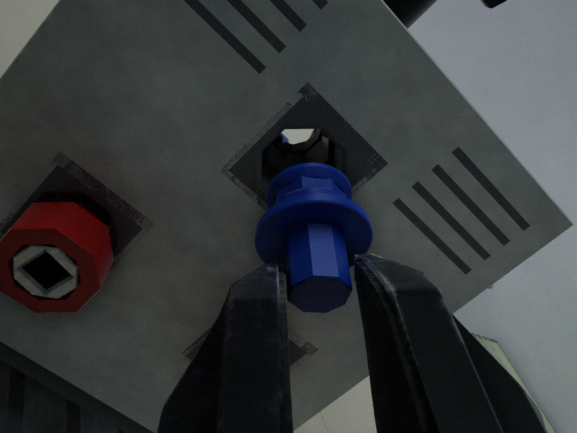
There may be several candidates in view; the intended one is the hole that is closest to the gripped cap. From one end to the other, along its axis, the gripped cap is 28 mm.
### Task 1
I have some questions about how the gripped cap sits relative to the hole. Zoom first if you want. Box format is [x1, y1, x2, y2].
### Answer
[130, 70, 440, 380]
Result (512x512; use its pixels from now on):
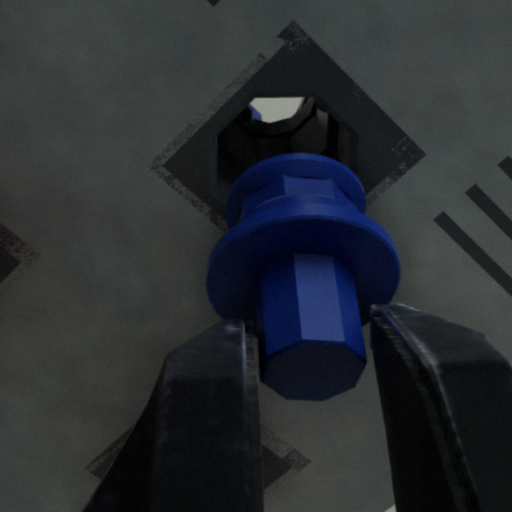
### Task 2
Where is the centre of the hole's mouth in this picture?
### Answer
(282, 162)
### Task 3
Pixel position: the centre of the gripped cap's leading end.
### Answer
(293, 195)
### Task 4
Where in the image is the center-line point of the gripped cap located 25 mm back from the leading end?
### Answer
(310, 351)
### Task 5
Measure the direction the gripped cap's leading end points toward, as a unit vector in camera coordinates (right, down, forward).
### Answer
[-0.05, -0.72, 0.69]
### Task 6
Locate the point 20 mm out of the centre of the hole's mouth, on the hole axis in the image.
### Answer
(293, 226)
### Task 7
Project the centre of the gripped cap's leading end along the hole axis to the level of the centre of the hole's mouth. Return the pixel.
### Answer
(288, 163)
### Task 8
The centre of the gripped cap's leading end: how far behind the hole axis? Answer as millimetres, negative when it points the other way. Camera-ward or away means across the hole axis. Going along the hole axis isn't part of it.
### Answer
0
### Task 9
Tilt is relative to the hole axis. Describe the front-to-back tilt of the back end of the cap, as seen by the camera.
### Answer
Leaning away from the camera
